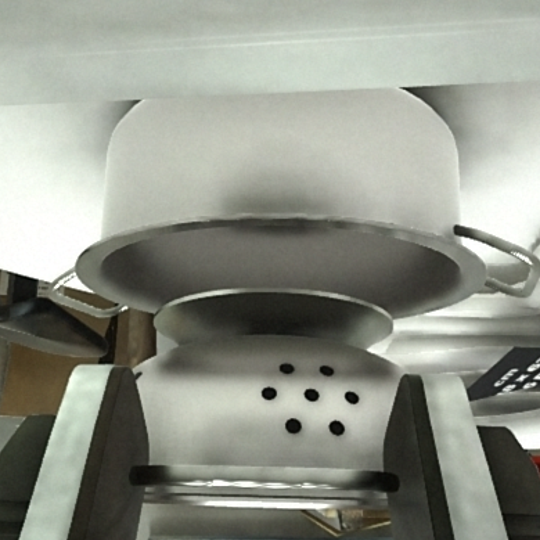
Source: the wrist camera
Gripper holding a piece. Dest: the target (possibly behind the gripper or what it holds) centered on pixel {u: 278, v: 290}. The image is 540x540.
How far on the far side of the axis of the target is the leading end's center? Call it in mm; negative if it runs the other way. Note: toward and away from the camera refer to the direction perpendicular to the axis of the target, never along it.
-8.2
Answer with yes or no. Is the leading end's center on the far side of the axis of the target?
no
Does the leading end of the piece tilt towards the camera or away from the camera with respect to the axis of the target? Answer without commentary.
away
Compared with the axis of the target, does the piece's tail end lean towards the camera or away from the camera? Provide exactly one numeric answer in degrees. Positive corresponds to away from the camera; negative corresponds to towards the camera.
-5
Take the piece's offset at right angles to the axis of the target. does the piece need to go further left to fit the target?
no
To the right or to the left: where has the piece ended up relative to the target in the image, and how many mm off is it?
To the left, 1.2 mm
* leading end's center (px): (272, 326)
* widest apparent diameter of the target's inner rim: 365 px
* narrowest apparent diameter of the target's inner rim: 96 px
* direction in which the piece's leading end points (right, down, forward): [0.02, -0.96, 0.28]
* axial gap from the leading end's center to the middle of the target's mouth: 11.2 mm
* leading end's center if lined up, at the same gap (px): (277, 332)
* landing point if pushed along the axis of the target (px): (273, 281)
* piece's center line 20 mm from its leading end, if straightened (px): (271, 411)
